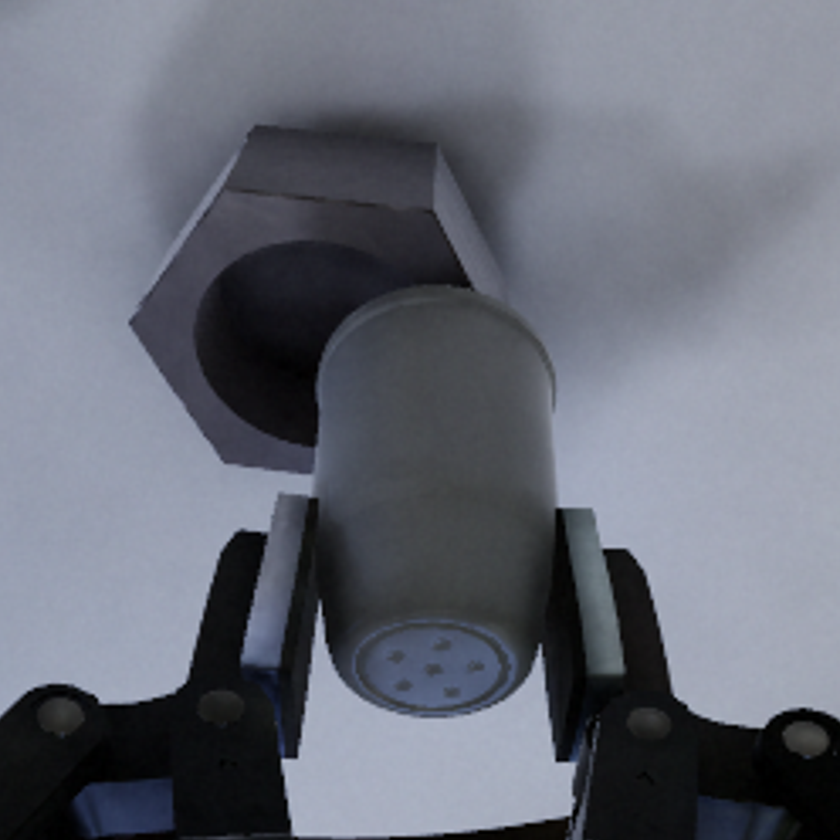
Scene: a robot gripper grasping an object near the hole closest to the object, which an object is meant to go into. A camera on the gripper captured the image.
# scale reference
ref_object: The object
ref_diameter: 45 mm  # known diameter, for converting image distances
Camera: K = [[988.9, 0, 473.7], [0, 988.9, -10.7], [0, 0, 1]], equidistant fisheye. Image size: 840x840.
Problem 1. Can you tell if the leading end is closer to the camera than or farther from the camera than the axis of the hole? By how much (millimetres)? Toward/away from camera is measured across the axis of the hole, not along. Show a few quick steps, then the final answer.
Leading end at (436, 383), hole at (318, 351)
Gap along the axis ≈ 4.3 mm
Pushed straight in, it lands at (437, 370)
Its miss has a component of 3.4 px farther from the camera
Scale that way ≈ 4.12 px/mm
Offset = 3.4 / 4.12 = 0.8 mm
Answer: 0.8 mm farther
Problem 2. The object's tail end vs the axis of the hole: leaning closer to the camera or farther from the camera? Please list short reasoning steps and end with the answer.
If it were straight, the object would be seen about 36° from end-on
It's seen about 34° from end-on
Its tail end leans 36 - 34 = 2° closer to the camera, so its leading end points farther from the camera
Answer: Closer
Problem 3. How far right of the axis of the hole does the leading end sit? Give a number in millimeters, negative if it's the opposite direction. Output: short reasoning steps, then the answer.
Leading end at (436, 383), hole at (318, 351)
Gap along the axis ≈ 4.3 mm
Pushed straight in, it lands at (437, 370)
Its miss has a component of 120.0 px right
Scale that way ≈ 5.15 px/mm
Offset = 120.0 / 5.15 = 23.3 mm
Answer: +23.3
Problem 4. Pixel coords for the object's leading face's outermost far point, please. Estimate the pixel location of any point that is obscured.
(423, 471)
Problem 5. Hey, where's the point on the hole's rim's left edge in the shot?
(193, 332)
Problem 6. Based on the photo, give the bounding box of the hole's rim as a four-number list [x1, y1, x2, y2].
[194, 240, 446, 448]
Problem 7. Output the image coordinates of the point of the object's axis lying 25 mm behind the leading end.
(435, 463)
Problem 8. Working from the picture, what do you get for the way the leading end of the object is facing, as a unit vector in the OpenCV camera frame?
[-0.02, -0.20, 0.98]
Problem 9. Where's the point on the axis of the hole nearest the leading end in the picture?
(315, 364)
